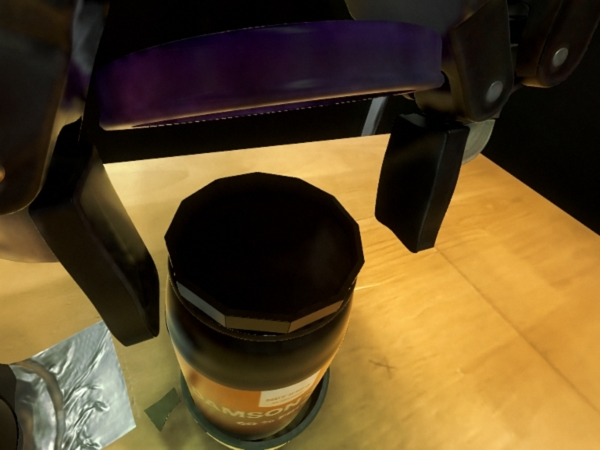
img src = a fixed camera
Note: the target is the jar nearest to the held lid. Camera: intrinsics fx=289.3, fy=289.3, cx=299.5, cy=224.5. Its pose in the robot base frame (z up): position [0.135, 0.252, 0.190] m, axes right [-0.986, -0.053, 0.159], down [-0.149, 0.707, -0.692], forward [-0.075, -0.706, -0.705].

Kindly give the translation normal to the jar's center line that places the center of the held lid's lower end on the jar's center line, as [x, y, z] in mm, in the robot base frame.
[-2.0, 1.4, 0.0]

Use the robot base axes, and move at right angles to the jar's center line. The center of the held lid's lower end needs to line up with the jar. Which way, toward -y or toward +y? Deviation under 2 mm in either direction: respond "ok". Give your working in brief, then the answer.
Move to the right ≈ 2.0 mm, along [-1.00, -0.05, 0.00]
Move further from the camera ≈ -1.5 mm, along [0.05, -1.00, 0.00]
y: 2.0 × -0.05 + -1.5 × -1.0 = 1.4 mm
Answer: ok

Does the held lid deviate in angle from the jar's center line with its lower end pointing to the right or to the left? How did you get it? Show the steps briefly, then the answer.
Lower end at x=275, y=109
10 mm back along its center line: x=268, y=58
If it were straight, that would be at x=280, y=60
The difference has a component of 13.1 px to the left
At about 4.97 px/mm, that's 13.1 / 4.97 = 2.6 mm
Its back end leans asin(2.6 / 10) = 15° that way, so its lower end points to the right
Answer: right

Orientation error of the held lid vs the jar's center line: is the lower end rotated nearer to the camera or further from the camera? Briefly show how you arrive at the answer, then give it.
If it were straight, the held lid would be seen about 66° from end-on
It's seen about 91° from end-on
Its back end leans 91 - 66 = 25° further from the camera, so its lower end points nearer to the camera
Answer: nearer

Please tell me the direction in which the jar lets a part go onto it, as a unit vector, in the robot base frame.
[0.00, 0.00, -1.00]

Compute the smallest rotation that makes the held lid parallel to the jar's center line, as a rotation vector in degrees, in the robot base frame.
[-24, -17, 0]

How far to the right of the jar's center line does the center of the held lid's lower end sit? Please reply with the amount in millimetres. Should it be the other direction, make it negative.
-2.0

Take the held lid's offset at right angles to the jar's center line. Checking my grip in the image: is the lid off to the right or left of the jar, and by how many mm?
Left, 2.0 mm

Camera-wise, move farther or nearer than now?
Nearer

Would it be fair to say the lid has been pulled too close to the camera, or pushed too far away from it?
pushed
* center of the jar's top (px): x=269, y=230
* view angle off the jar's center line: 43°
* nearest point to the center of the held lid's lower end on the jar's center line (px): x=284, y=114
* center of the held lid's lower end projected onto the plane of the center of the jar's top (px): x=263, y=226
